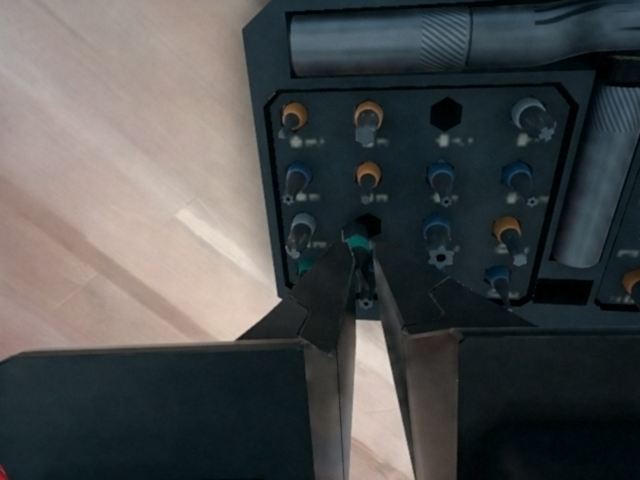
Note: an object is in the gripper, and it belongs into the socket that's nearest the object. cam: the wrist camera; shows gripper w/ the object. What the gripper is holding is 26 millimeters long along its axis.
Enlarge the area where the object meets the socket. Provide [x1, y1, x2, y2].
[270, 190, 390, 310]
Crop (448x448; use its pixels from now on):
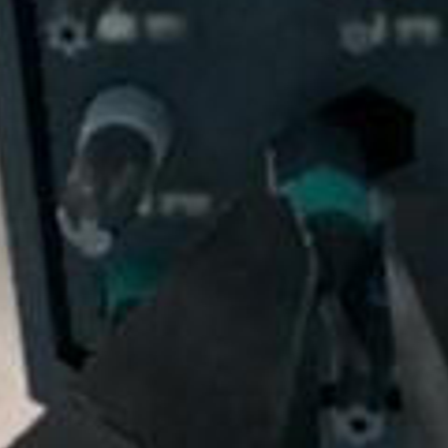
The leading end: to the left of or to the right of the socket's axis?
Left
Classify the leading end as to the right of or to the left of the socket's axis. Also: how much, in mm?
Left, 4 mm
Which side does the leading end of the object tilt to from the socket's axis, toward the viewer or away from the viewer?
Away
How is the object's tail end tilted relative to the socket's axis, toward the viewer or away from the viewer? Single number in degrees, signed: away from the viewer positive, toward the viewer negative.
-7
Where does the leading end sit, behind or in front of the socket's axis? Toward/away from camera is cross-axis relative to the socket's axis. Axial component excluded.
Behind
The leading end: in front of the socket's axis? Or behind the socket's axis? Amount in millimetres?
Behind, 2 mm
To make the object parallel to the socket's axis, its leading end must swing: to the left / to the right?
Right
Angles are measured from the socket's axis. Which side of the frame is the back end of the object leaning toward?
Right
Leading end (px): (312, 154)
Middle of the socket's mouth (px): (366, 134)
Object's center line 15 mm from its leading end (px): (330, 250)
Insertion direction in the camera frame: [0.14, -0.52, 0.84]
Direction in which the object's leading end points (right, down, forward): [-0.01, -0.43, 0.90]
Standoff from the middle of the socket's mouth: 1 mm
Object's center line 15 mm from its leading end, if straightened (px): (294, 270)
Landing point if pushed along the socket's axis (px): (313, 146)
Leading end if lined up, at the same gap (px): (365, 143)
